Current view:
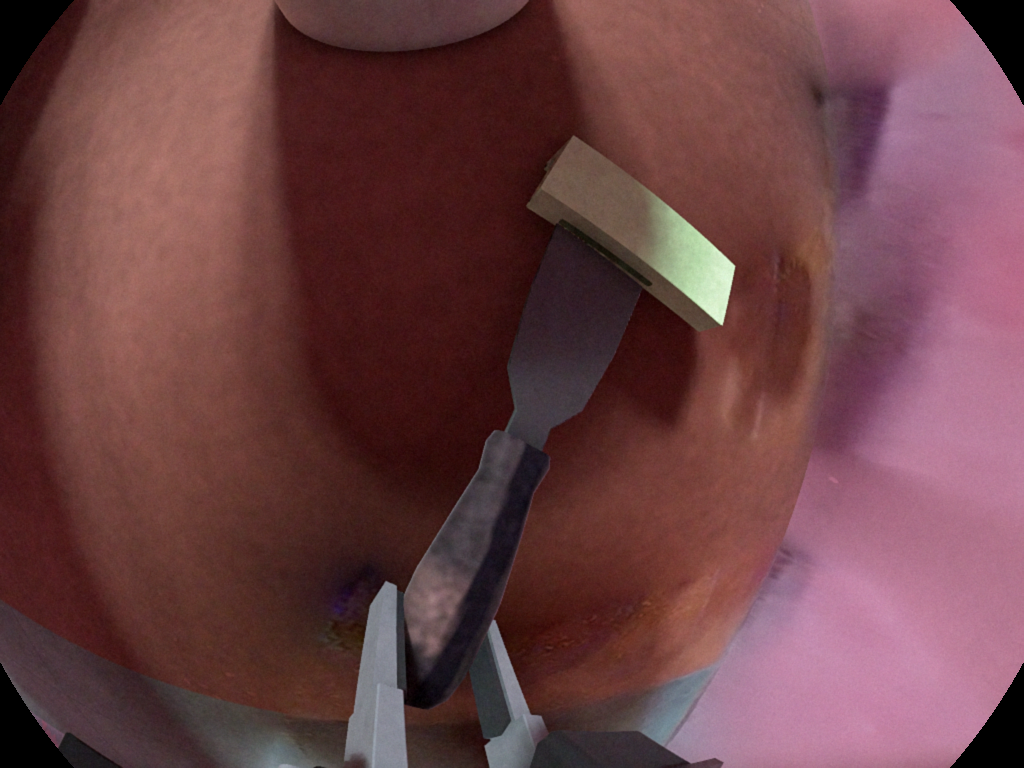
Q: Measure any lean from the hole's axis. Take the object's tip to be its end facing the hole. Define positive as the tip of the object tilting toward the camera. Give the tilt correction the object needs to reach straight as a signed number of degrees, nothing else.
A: 5
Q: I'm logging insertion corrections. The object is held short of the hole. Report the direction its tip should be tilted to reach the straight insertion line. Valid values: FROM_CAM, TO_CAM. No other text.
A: TO_CAM
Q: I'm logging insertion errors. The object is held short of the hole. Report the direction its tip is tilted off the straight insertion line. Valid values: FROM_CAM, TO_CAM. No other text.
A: FROM_CAM
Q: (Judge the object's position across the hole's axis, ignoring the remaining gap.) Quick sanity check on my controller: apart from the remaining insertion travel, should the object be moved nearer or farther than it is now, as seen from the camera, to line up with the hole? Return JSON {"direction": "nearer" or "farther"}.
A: {"direction": "farther"}
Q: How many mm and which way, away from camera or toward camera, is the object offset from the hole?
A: 2.9 mm toward the camera.
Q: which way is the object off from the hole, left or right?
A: left
